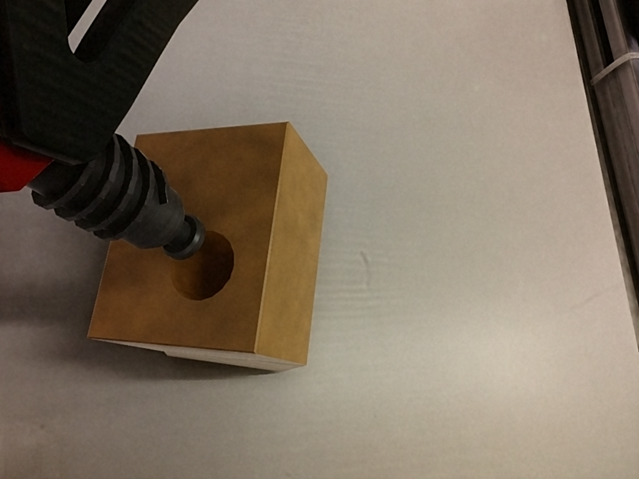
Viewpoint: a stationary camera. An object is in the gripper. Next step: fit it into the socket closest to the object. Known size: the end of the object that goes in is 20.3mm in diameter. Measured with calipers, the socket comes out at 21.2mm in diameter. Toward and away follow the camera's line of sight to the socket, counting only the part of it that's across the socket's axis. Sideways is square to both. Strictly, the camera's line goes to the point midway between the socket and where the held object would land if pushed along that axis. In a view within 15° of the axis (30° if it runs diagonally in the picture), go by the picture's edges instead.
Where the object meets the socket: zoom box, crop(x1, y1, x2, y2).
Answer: crop(10, 50, 310, 350)
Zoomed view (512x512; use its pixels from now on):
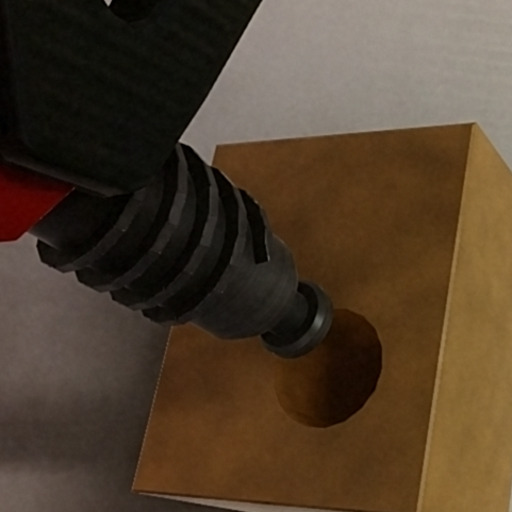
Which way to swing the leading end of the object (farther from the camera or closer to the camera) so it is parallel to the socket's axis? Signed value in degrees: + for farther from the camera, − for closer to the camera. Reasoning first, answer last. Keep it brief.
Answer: If it were straight, the object would be seen about 39° from end-on
It's seen about 45° from end-on
Its tail end leans 45 - 39 = 6° farther from the camera, so its leading end points closer to the camera
Answer: 6
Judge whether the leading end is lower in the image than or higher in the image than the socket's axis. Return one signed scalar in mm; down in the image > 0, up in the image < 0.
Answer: -4.3
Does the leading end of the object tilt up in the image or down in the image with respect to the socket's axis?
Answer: Down
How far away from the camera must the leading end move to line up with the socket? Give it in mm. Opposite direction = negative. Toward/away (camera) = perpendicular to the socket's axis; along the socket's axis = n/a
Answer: 4.6
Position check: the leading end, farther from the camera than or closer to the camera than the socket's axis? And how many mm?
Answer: Closer, 4.6 mm
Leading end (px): (302, 323)
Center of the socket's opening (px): (327, 366)
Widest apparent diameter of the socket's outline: 124 px
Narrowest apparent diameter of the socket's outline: 101 px
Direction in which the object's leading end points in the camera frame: [0.37, 0.40, 0.84]
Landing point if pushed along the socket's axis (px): (359, 354)
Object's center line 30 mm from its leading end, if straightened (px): (159, 245)
